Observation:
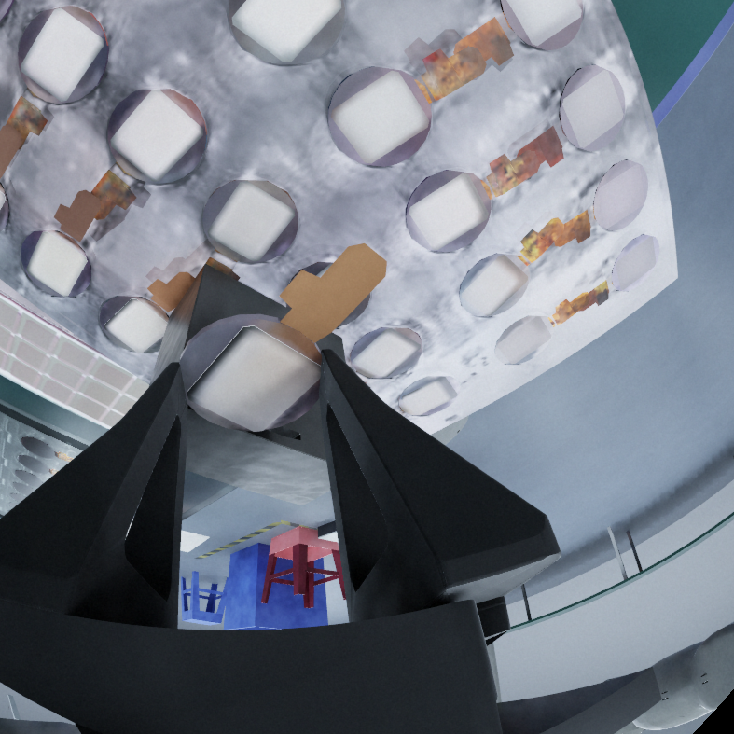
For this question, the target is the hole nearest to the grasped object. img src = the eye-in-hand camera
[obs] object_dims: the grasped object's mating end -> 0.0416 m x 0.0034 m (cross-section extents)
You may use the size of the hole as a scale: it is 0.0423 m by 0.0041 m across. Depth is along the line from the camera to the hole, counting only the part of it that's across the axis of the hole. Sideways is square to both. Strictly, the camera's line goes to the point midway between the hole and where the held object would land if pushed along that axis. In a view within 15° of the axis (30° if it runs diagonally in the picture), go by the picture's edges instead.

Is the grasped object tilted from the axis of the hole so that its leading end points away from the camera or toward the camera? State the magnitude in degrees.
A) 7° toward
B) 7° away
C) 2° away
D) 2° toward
A
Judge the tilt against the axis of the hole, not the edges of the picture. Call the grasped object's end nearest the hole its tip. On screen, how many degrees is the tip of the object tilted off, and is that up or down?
3°, down
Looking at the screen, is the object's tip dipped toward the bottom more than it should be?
Yes
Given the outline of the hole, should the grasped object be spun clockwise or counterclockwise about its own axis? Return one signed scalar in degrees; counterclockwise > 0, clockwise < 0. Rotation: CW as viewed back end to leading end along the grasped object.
2
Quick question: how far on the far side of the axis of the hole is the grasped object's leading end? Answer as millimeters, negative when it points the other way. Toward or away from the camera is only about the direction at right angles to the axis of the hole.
-19.7
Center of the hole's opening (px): (252, 419)
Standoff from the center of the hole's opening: 6.7 mm
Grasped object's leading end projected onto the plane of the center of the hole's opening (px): (204, 430)
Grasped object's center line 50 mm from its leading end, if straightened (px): (315, 320)
